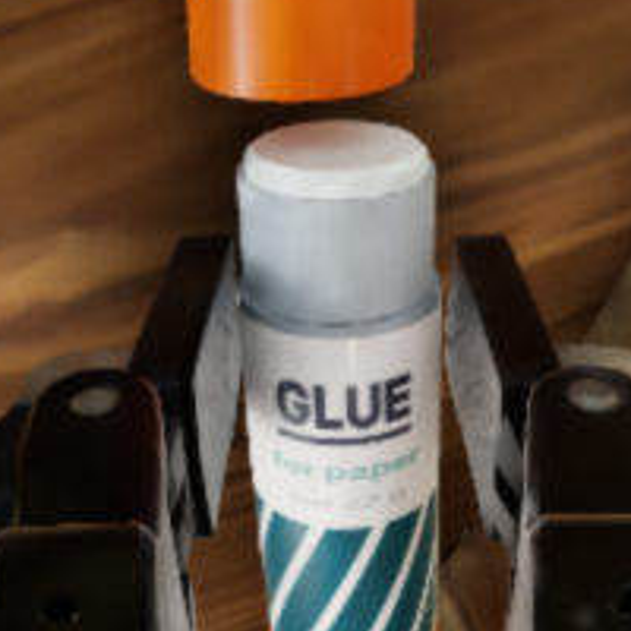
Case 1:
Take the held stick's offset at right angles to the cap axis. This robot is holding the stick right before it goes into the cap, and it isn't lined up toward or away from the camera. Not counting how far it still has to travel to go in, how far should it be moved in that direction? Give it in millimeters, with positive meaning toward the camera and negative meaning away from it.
-2.7 mm
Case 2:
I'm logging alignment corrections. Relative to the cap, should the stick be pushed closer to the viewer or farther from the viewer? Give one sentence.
It should be pushed farther from the viewer.
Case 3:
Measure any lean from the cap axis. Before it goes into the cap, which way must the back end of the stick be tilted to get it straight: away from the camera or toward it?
The back end must be tilted 3° away from the camera.
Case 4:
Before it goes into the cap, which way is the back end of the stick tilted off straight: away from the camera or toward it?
The back end is tilted 3° toward the camera.
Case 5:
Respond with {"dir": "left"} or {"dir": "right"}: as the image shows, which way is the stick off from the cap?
{"dir": "right"}
